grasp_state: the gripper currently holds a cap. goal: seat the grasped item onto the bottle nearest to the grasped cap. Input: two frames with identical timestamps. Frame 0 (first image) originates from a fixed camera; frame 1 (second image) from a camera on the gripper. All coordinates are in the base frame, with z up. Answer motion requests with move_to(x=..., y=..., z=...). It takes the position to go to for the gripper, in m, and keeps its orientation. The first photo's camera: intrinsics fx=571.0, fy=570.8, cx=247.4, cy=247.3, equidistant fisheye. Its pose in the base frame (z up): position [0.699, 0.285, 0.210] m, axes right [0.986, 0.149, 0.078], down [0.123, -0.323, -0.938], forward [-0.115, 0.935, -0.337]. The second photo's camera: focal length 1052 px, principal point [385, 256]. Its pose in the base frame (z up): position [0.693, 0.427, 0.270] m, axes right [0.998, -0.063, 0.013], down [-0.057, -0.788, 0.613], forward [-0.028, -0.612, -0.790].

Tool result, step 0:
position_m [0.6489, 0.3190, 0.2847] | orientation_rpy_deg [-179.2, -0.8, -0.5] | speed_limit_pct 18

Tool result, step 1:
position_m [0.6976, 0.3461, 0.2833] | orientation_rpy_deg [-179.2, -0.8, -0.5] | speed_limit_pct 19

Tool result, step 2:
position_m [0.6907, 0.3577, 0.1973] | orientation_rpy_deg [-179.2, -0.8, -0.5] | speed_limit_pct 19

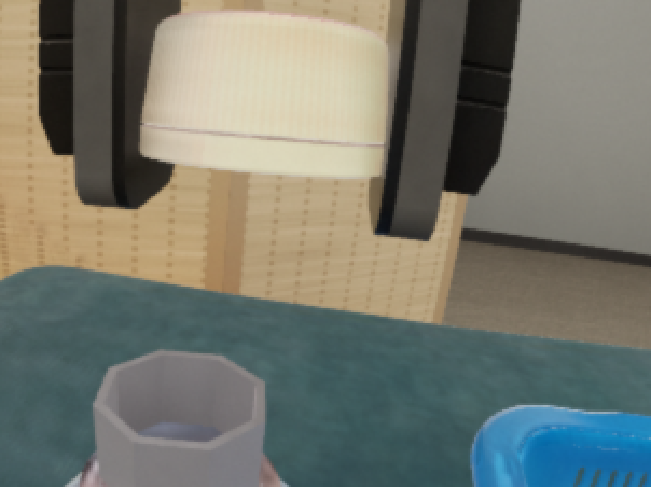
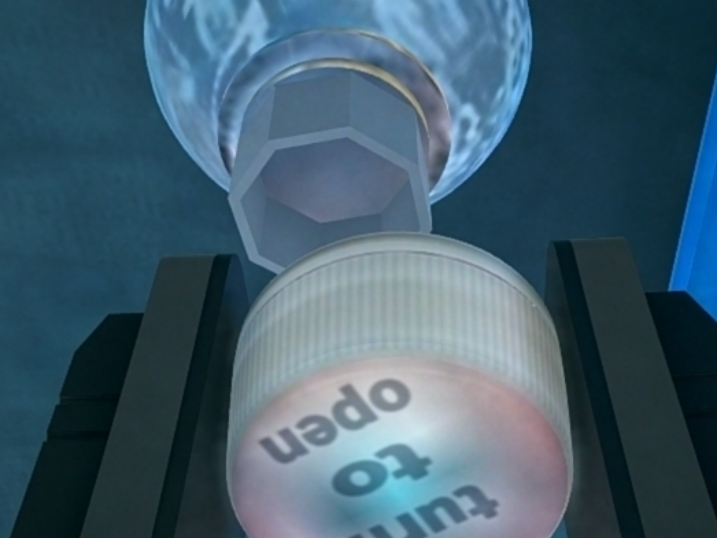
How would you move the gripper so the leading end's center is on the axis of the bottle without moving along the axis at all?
move_to(x=0.6828, y=0.3526, z=0.1973)

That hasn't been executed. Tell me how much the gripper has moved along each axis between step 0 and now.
[0.0418, 0.0387, -0.0874]

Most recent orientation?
[-179.2, -0.8, -0.5]

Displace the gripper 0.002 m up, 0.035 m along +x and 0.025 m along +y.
move_to(x=0.7257, y=0.3827, z=0.1993)
